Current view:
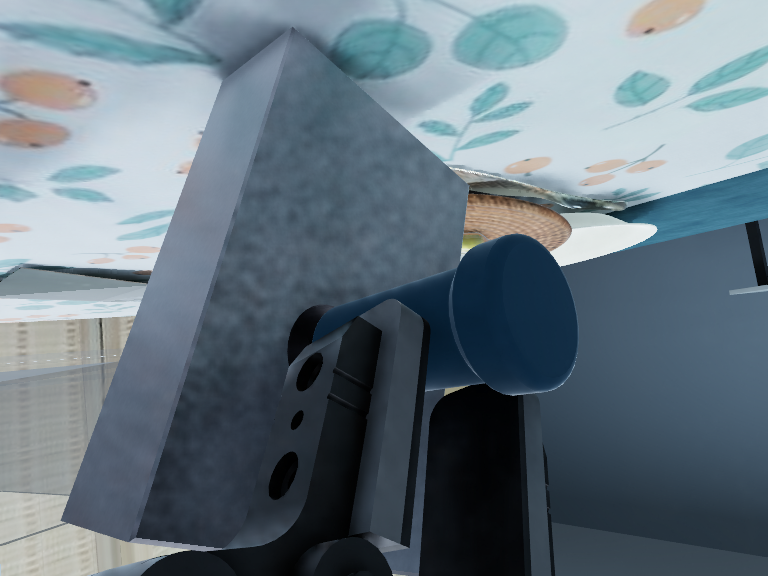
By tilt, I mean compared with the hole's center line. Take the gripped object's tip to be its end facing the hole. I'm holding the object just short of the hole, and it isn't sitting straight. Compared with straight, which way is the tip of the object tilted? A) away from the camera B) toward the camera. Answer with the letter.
A
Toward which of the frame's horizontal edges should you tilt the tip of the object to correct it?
Toward the top edge
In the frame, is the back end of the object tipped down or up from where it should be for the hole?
up
